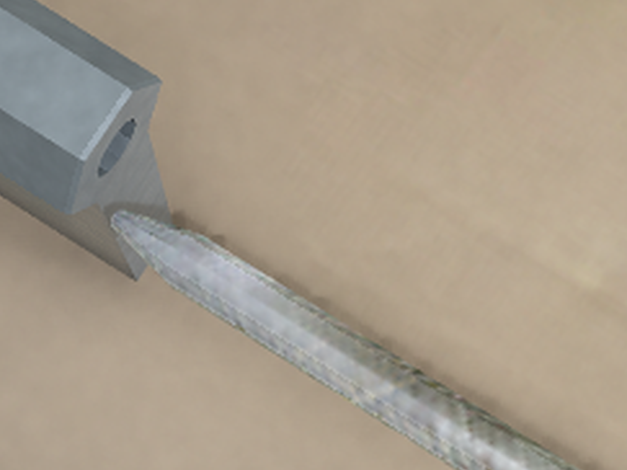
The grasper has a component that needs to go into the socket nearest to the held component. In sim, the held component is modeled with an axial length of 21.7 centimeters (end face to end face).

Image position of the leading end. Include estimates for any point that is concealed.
(118, 218)
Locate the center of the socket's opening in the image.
(116, 148)
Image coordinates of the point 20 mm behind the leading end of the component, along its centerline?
(283, 321)
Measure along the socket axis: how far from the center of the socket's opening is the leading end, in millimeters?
3.0 mm
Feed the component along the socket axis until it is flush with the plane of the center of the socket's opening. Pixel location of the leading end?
(90, 201)
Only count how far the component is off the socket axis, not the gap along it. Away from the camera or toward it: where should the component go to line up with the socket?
Toward it
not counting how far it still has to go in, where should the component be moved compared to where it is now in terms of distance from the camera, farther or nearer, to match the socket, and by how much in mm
nearer, 2.4 mm
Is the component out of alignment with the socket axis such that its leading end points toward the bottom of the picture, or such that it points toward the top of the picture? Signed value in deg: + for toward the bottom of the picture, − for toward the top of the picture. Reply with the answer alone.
+0.6
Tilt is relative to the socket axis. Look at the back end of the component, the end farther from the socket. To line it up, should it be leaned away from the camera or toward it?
Away
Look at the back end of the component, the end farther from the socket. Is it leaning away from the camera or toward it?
Toward it
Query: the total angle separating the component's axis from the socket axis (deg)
19.1
